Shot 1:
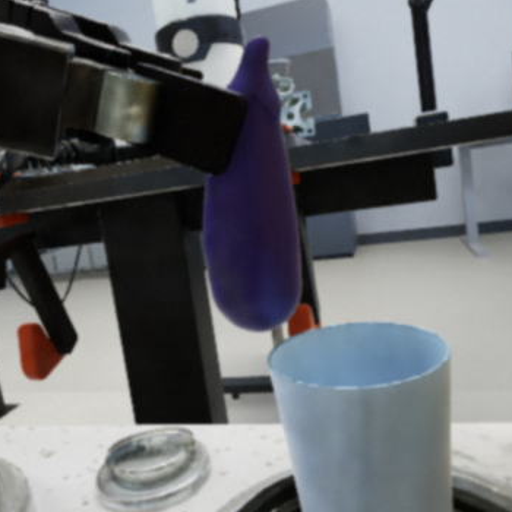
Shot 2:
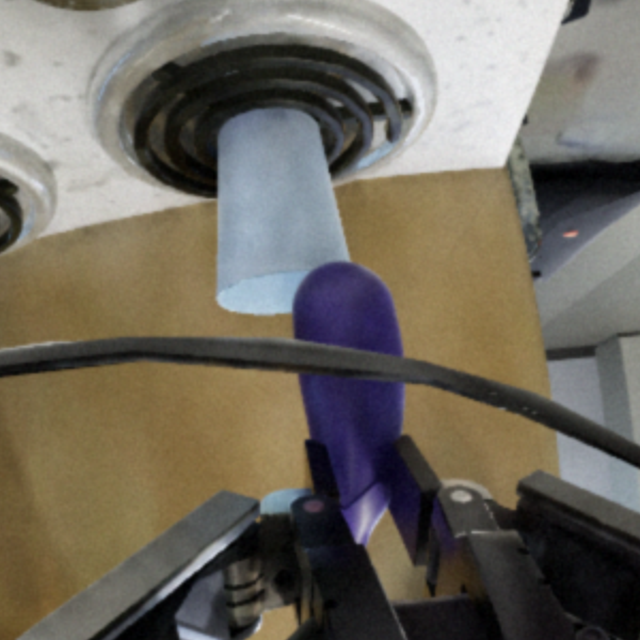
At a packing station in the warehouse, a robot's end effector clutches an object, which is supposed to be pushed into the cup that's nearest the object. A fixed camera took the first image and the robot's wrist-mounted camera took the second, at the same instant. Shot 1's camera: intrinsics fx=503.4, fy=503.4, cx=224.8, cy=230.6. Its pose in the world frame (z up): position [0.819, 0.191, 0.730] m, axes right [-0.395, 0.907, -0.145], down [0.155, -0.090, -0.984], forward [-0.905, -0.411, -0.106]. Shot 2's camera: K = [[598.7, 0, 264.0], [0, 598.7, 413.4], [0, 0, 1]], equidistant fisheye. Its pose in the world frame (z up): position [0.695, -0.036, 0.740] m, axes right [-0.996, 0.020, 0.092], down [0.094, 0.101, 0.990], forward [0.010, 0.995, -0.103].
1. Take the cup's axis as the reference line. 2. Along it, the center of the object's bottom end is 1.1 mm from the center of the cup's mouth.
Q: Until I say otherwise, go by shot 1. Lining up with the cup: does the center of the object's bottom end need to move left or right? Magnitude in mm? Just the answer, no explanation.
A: 26.4 mm right

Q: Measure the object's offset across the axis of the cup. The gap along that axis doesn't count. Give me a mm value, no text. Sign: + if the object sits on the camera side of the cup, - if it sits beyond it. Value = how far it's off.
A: -23.0

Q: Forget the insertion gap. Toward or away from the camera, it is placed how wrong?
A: Too far away from the camera

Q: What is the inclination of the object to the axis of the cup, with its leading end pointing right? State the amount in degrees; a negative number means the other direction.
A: -5

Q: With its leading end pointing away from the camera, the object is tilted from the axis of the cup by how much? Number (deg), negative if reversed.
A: 1

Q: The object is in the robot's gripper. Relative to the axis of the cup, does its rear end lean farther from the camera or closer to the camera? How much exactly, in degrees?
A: 1° closer

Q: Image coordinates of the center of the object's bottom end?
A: x=261, y=329

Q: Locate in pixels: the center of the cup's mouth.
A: x=354, y=349

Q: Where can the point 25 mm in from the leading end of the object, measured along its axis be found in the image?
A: x=256, y=254

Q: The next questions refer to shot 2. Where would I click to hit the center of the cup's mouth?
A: x=286, y=294

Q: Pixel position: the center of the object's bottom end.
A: x=336, y=262

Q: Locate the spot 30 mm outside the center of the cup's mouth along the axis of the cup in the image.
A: x=295, y=379

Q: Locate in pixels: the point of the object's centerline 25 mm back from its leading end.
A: x=346, y=345

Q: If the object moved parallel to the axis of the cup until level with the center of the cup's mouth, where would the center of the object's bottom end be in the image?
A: x=335, y=259

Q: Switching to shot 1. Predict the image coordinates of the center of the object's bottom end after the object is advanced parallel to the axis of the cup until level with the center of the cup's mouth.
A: x=261, y=333

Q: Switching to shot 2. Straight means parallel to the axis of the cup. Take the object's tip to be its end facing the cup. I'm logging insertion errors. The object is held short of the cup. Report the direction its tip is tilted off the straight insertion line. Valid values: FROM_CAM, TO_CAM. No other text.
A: TO_CAM

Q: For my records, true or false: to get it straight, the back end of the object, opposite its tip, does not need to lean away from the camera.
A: True
